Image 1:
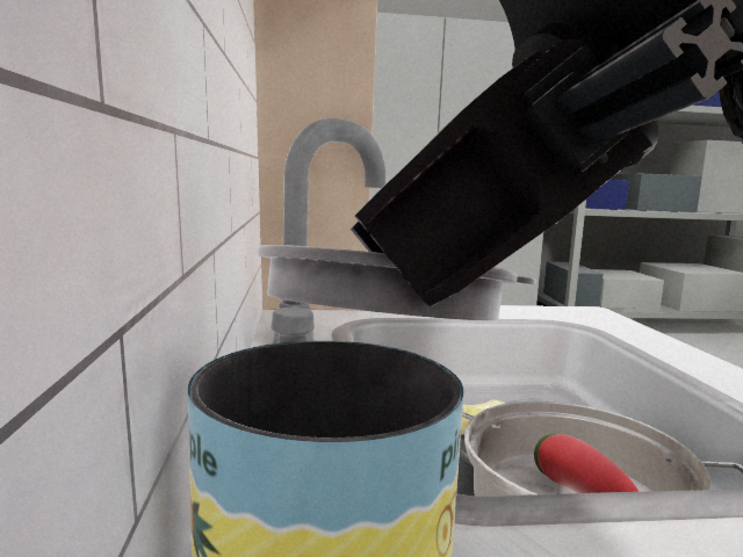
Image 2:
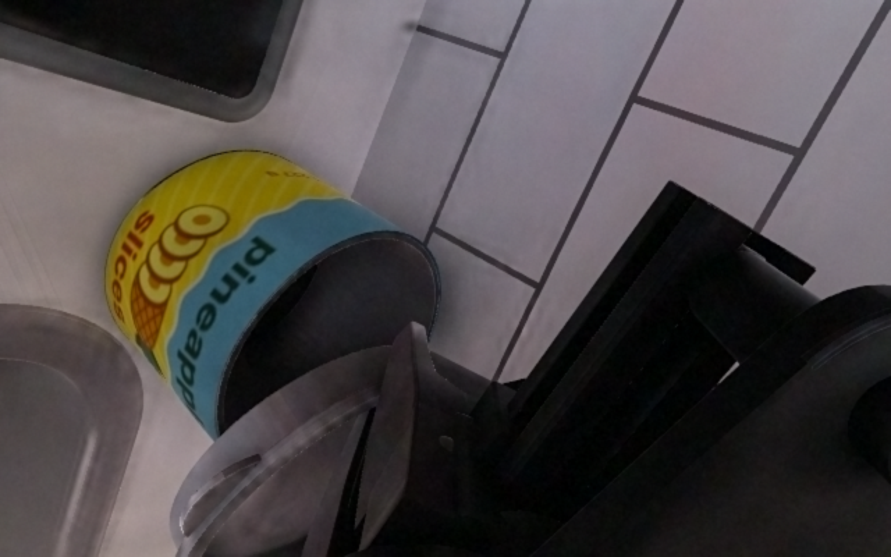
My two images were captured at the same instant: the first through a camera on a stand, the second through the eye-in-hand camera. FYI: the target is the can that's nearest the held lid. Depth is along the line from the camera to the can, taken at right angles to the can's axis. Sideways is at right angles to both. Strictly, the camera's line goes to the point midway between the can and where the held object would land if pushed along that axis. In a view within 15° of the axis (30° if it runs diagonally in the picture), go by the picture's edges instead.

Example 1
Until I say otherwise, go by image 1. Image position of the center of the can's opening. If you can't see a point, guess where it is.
[328, 379]

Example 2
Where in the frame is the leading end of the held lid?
[382, 306]

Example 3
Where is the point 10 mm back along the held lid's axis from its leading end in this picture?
[386, 268]

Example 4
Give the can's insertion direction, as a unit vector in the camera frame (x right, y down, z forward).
[-0.04, 0.98, 0.18]

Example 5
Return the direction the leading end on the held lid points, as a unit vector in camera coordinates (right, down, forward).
[-0.11, 0.99, 0.00]

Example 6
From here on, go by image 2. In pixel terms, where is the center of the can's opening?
[345, 357]

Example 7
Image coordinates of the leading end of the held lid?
[323, 454]

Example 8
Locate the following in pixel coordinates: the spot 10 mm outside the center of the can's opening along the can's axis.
[374, 381]

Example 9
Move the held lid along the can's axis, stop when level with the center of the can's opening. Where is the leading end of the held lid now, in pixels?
[279, 410]

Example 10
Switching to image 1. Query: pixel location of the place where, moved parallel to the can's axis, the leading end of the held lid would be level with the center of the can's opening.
[380, 363]

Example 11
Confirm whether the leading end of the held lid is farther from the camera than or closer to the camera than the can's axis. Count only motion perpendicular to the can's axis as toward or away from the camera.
Farther

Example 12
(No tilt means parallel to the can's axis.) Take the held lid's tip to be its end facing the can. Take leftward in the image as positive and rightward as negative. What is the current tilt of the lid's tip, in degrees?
4.0°

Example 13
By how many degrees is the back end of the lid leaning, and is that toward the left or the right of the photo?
4.0°, toward the right.

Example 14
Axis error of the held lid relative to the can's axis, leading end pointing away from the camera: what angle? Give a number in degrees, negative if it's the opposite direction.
-10.5

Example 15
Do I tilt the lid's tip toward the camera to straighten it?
No.

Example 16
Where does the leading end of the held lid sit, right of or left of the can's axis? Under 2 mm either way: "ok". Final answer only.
Right

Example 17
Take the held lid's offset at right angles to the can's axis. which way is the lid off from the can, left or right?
right
